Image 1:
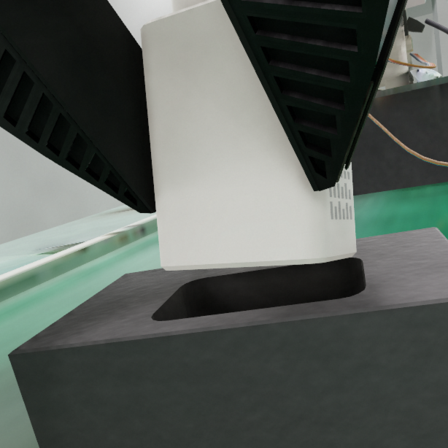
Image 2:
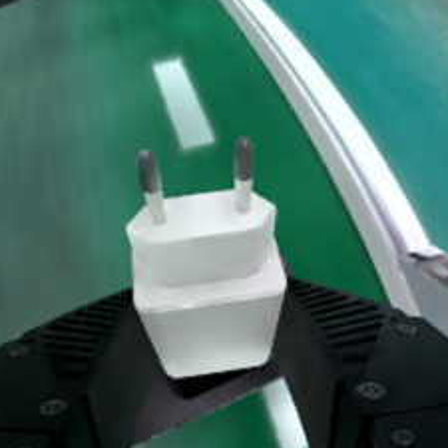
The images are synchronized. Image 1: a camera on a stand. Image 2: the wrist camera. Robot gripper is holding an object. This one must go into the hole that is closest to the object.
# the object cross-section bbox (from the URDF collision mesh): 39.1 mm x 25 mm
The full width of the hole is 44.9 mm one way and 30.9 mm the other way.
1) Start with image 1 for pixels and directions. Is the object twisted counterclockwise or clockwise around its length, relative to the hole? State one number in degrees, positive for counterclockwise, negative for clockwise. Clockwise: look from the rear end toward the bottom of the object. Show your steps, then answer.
Across its bottom, its midline runs from [186, 268] to [344, 260]
Matched to the hole, that would run from [174, 269] to [349, 258]
So it's rolled about 17° clockwise
So: -17
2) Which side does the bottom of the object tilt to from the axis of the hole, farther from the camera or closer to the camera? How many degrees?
11° closer
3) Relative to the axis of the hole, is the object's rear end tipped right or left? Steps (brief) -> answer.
Bottom at [258, 264]
30 mm back along its center line: [248, 125]
If it were straight, that would be at [231, 124]
The difference has a component of 17.0 px right
At about 4.76 px/mm, that's 17.0 / 4.76 = 3.6 mm
Its rear end leans asin(3.6 / 30) = 7° that way, so its bottom points left
So: right
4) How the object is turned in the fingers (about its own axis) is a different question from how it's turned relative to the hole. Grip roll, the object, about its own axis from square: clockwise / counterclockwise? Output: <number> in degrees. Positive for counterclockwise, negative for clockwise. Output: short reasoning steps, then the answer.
Across its bottom, its midline runs from [186, 268] to [344, 260]
Square in the fingers, that would run from [191, 267] to [341, 260]
So it's rolled about 6° counterclockwise
So: 6
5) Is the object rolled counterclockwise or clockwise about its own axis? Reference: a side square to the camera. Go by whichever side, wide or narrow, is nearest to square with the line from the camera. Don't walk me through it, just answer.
clockwise
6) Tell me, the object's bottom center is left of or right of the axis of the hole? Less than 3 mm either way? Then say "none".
none
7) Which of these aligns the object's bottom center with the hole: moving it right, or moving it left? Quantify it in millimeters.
0.3 mm left
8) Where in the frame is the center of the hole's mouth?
[261, 286]
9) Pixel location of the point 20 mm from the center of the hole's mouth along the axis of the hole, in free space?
[244, 197]
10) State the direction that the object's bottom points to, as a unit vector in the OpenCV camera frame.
[0.07, 0.99, 0.07]
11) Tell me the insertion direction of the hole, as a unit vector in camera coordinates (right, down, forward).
[0.19, 0.95, 0.25]
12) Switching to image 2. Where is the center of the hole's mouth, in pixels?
[213, 345]
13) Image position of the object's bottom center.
[214, 342]
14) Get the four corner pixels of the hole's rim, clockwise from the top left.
[146, 334], [247, 287], [282, 355], [178, 405]
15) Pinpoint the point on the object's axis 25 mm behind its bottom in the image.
[210, 310]
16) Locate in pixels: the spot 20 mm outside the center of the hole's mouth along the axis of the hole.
[212, 334]
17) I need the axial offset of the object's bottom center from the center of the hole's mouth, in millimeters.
5.1
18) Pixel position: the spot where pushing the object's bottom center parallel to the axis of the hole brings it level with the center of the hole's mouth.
[214, 344]
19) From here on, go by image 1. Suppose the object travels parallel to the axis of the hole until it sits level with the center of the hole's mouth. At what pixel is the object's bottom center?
[263, 286]
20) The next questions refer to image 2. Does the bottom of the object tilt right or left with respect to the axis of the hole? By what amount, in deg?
1° right
